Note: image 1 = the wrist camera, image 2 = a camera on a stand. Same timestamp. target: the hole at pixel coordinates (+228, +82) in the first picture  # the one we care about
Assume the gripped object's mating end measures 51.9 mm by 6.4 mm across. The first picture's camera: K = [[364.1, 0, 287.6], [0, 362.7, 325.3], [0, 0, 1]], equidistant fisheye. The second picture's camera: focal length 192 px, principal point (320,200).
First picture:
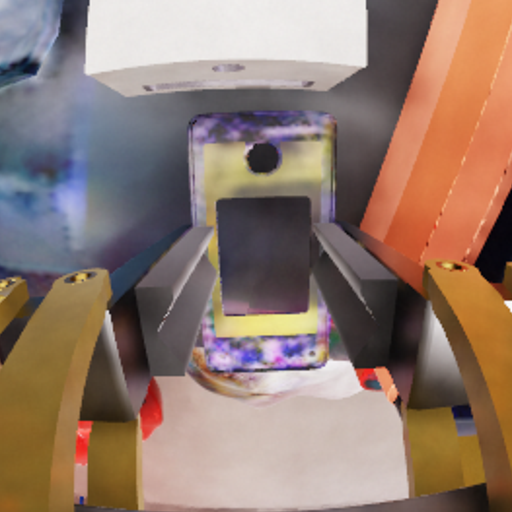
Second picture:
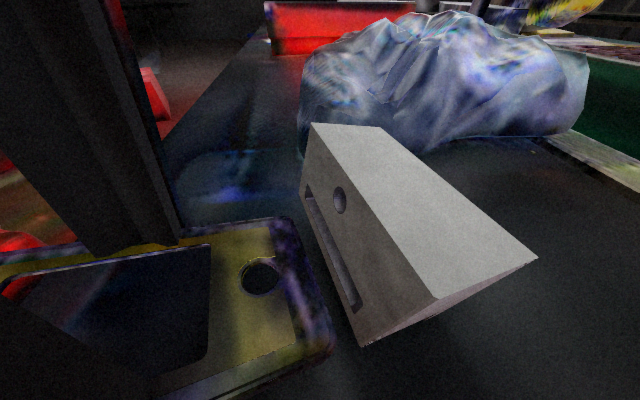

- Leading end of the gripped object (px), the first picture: (262,112)
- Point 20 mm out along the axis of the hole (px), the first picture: (228,136)
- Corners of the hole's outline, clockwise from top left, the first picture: (147,85), (309,81), (304,86), (152,90)
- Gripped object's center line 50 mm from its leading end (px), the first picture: (264,246)
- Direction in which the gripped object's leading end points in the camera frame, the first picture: [0.00, -0.90, -0.44]
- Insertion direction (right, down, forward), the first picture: [0.01, -0.90, -0.44]
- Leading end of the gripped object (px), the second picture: (309,268)
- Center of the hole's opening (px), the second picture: (326,235)
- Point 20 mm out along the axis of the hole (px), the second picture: (278,244)
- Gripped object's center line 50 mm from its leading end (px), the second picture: (127,314)
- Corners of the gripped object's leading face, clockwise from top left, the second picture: (292,215), (341,342), (336,350), (290,225)
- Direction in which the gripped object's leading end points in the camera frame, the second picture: [0.91, -0.10, 0.39]
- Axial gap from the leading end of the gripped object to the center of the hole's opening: 11.0 mm
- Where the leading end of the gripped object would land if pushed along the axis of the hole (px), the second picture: (336,261)
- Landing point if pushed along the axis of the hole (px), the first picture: (262,82)
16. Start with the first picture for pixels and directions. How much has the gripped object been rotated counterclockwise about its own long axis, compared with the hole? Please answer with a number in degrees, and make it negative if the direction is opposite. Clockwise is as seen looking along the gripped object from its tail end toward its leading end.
5
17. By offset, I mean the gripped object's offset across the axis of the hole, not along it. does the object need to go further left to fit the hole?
yes
